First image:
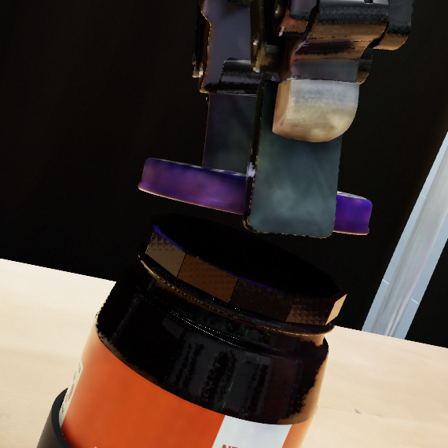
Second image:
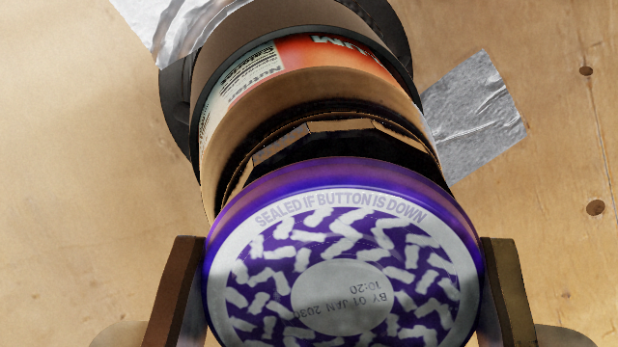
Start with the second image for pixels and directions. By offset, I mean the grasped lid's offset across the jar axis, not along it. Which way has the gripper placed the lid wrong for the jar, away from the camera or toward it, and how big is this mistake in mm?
Away from the camera, 2 mm.
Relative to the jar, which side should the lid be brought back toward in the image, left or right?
Right
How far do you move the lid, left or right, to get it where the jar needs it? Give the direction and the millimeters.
3 mm right
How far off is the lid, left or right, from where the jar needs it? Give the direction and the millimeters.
3 mm left
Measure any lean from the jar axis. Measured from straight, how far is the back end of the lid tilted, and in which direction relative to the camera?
4°, away from the camera
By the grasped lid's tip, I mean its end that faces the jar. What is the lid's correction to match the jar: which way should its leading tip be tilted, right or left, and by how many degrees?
Left, 11 degrees
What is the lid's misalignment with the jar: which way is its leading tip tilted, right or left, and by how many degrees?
Right, 11 degrees
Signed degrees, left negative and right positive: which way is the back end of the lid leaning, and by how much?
-11°
